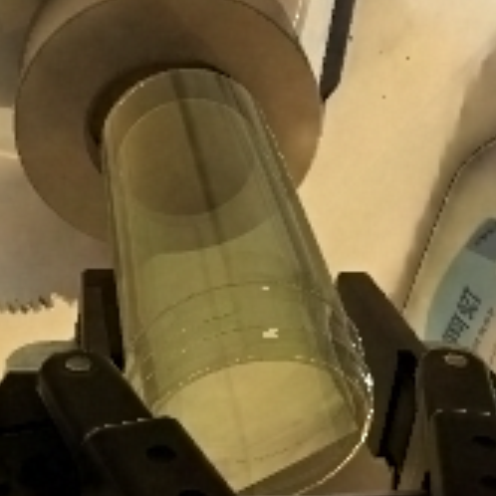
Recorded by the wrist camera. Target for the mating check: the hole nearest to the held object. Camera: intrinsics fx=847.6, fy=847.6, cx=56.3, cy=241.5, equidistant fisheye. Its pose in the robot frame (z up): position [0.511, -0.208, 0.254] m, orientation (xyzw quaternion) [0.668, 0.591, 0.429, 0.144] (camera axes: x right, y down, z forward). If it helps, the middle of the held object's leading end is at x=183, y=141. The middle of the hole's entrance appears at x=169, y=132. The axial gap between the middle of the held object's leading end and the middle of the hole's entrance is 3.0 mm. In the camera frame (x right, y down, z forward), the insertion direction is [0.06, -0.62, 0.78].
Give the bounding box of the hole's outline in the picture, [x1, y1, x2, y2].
[83, 55, 253, 202]
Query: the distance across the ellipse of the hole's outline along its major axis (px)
170 px
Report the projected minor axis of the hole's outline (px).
146 px
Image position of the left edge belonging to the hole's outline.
x=84, y=141
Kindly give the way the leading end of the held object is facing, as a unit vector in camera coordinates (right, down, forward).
[0.00, -0.59, 0.81]
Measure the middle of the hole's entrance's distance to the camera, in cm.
22.7 cm
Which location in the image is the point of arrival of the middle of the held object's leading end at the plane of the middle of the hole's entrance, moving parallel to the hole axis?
x=183, y=136
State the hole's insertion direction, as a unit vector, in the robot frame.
[0.17, 0.46, -0.87]
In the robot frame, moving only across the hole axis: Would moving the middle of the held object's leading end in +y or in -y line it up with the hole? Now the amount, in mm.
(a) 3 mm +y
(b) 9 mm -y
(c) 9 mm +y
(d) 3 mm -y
d
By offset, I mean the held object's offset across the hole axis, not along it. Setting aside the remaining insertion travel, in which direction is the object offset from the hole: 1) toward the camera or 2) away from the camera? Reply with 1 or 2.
2
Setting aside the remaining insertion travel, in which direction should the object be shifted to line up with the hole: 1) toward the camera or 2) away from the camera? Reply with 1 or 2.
1
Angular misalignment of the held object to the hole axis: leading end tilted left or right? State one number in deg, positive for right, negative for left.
-4
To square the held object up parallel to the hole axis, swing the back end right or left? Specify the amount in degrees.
left, 4°
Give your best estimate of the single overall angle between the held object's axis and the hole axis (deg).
4°
